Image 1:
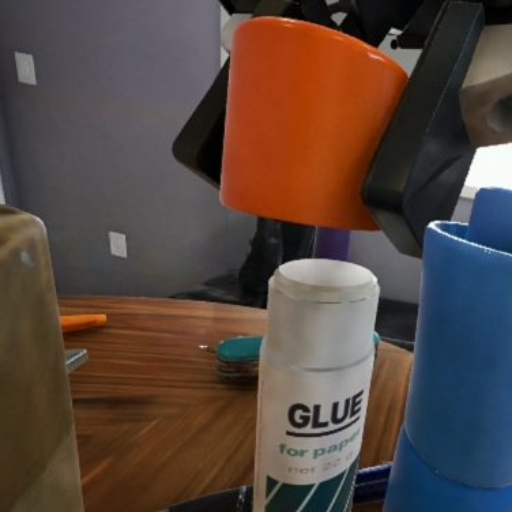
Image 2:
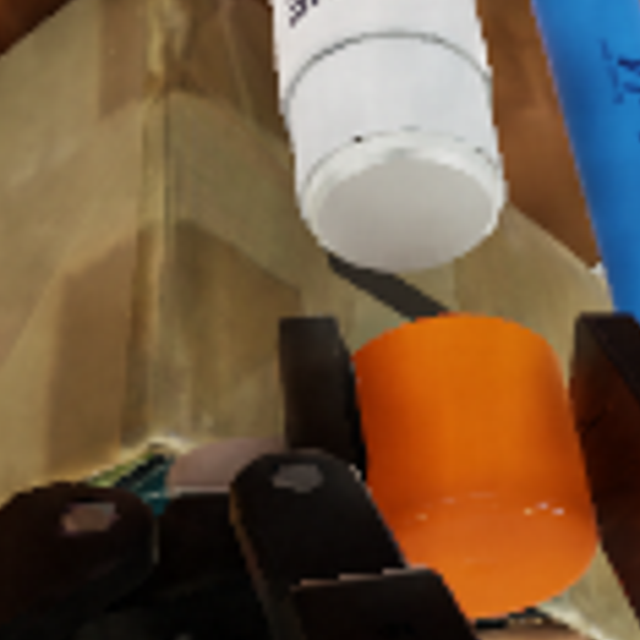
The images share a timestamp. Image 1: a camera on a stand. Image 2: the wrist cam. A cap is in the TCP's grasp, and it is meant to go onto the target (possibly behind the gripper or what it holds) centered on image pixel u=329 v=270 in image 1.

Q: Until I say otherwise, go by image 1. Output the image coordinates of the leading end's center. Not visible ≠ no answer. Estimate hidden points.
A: (310, 215)
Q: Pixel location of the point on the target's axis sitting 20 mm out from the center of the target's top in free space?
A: (337, 182)
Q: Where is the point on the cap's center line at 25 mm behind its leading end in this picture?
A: (327, 62)
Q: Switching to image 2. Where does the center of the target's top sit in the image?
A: (407, 218)
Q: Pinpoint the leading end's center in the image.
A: (448, 385)
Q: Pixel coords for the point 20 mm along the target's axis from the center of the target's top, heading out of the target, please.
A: (425, 358)
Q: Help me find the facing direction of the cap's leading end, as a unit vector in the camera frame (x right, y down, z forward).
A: [-0.01, -0.75, 0.66]
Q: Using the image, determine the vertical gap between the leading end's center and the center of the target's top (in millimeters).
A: 15 mm
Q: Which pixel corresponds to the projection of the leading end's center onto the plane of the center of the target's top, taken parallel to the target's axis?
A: (435, 289)
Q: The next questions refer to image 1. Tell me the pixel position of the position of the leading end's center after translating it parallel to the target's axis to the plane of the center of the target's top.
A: (304, 291)
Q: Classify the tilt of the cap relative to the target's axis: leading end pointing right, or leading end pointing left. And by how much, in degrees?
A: Left, 2 deg
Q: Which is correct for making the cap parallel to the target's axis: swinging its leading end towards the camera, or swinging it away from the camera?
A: Away
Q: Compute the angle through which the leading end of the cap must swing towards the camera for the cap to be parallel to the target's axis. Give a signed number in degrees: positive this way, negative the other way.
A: -3
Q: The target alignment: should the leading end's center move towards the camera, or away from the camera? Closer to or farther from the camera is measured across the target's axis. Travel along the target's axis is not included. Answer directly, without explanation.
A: Away
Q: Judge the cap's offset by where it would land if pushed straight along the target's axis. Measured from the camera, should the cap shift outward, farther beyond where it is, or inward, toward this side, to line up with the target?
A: Outward
